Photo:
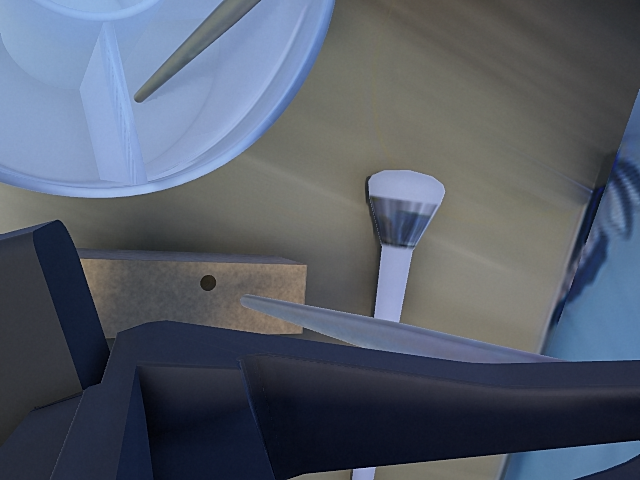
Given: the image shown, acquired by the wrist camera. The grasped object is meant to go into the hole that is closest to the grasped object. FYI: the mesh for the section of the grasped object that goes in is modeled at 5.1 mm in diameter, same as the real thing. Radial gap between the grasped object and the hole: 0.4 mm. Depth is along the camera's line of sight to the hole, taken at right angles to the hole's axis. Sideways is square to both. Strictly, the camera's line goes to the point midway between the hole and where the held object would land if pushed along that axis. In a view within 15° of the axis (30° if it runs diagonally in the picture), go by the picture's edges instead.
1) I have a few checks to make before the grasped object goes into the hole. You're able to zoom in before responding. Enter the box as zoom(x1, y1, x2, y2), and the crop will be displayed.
zoom(180, 240, 310, 370)
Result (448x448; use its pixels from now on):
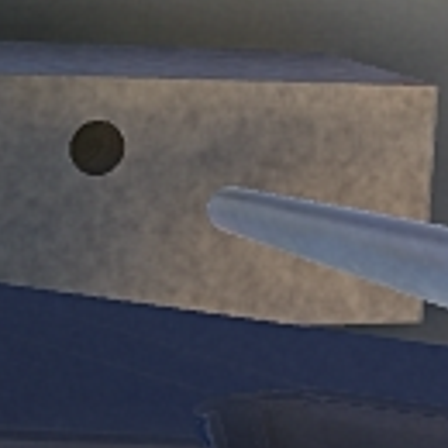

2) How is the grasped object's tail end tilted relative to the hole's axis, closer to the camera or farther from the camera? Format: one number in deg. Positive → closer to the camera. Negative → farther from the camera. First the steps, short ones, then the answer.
If it were straight, the grasped object would be seen about 20° from end-on
It's seen about 26° from end-on
Its tail end leans 26 - 20 = 6° farther from the camera, so its leading end points closer to the camera
=> -6

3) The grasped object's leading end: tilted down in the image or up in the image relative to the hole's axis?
Down

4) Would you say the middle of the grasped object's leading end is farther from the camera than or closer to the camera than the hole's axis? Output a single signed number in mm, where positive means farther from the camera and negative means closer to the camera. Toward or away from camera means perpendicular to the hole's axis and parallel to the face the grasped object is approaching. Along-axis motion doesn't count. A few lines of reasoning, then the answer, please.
Leading end at [221, 206], hole at [97, 148]
Gap along the axis ≈ 33.0 mm
Pushed straight in, it lands at [125, 154]
Its miss has a component of 27.7 px farther from the camera
Scale that way ≈ 9.27 px/mm
Offset = 27.7 / 9.27 = 3.0 mm
=> 3.0
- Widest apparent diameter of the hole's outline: 57 px
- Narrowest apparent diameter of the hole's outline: 54 px
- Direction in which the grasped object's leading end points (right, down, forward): [-0.54, -0.03, 0.84]
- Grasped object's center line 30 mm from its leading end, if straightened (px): [339, 270]
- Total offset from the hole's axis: 3.1 mm
